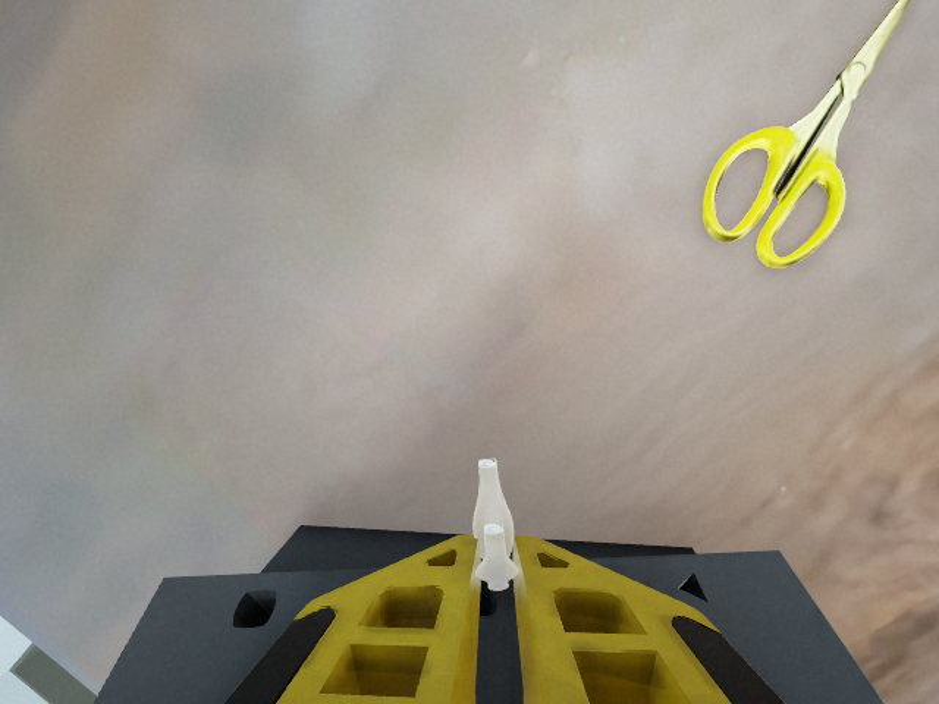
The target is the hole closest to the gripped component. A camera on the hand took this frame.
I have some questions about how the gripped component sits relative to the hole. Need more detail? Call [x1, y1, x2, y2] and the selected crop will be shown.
[440, 510, 590, 660]
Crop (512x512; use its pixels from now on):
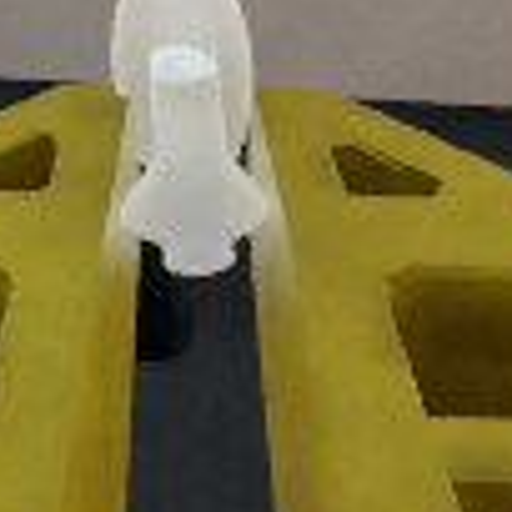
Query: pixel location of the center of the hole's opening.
(134, 298)
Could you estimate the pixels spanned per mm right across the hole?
11.0
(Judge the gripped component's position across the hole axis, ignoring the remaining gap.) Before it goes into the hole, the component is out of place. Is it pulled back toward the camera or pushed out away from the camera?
Pushed out
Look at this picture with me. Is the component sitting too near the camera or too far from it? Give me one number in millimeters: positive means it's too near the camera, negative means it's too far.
-3.1 mm
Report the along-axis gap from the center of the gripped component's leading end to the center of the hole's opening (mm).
2.5 mm
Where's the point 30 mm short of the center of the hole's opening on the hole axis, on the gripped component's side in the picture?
(143, 150)
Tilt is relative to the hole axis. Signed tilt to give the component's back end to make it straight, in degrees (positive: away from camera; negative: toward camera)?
+13°
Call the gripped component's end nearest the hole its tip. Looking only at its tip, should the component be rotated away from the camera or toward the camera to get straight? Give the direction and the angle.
Toward the camera, 13°
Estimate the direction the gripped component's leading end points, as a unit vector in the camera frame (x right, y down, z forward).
[0.07, 0.64, 0.77]
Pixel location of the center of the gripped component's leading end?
(199, 260)
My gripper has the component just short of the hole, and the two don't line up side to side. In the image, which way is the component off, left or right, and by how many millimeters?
Right, 5.5 mm
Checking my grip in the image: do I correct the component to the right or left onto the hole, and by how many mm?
Left, 5.5 mm
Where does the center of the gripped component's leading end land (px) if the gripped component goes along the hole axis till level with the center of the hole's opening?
(197, 271)
